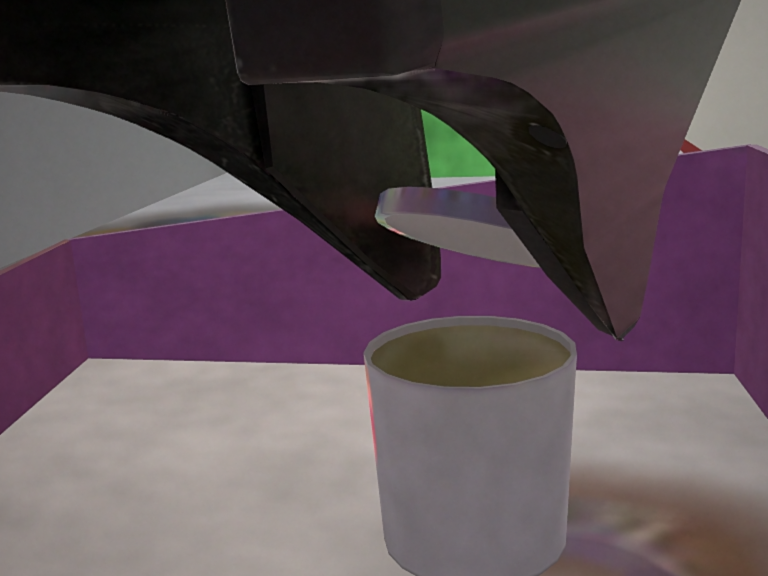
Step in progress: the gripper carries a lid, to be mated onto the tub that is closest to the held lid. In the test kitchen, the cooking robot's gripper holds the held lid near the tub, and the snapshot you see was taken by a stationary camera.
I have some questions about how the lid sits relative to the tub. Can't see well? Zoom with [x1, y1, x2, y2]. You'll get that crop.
[350, 80, 660, 390]
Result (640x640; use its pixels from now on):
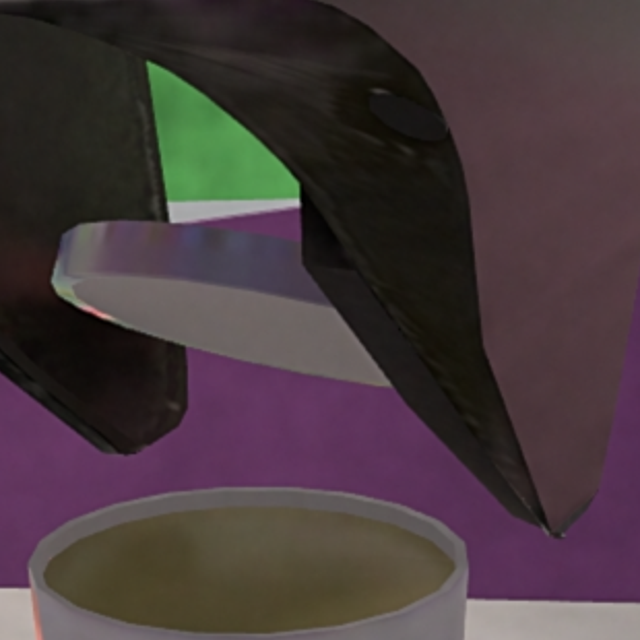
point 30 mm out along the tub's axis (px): [238, 259]
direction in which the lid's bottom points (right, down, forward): [-0.22, 0.97, -0.08]
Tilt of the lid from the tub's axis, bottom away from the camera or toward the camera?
toward
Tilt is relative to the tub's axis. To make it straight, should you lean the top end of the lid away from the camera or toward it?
toward
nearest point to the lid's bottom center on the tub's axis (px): [240, 354]
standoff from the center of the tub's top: 21 mm
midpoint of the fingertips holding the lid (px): [307, 493]
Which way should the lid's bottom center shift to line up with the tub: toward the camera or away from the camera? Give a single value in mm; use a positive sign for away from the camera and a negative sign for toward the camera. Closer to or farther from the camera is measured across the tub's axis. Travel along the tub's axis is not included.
-7
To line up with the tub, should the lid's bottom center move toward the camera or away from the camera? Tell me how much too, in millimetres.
toward, 7 mm
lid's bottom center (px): [282, 336]
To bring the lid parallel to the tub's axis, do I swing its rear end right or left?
left
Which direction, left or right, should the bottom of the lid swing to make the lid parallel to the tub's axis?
right
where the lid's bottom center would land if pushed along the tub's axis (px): [285, 528]
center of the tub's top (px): [246, 553]
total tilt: 26°
